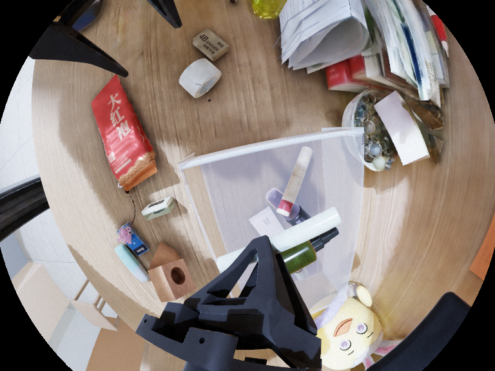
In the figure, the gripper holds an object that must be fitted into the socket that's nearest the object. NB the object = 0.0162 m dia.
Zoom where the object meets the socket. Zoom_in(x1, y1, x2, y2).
zoom_in(160, 210, 260, 310)
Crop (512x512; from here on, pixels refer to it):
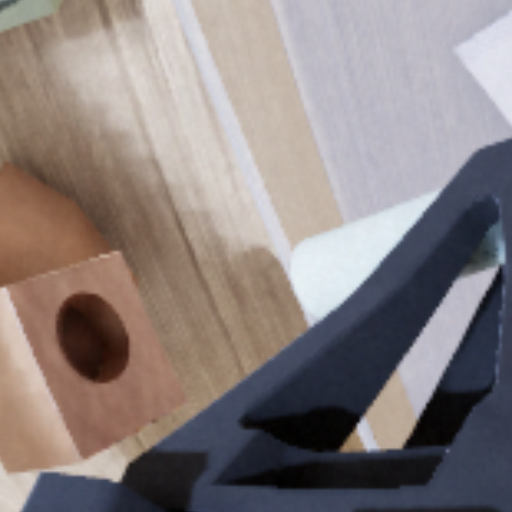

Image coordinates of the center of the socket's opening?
x=94, y=337

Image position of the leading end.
x=318, y=280

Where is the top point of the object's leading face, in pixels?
x=303, y=240

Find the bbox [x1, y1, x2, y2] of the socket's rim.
[56, 292, 129, 382]

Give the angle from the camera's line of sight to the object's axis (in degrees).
53

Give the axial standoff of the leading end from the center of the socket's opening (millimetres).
62.6

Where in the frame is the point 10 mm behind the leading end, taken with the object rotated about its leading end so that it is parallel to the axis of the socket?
x=362, y=264

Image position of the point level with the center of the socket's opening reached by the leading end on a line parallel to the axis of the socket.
x=100, y=353

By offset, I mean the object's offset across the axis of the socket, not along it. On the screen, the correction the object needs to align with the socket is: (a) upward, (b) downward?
(a) upward
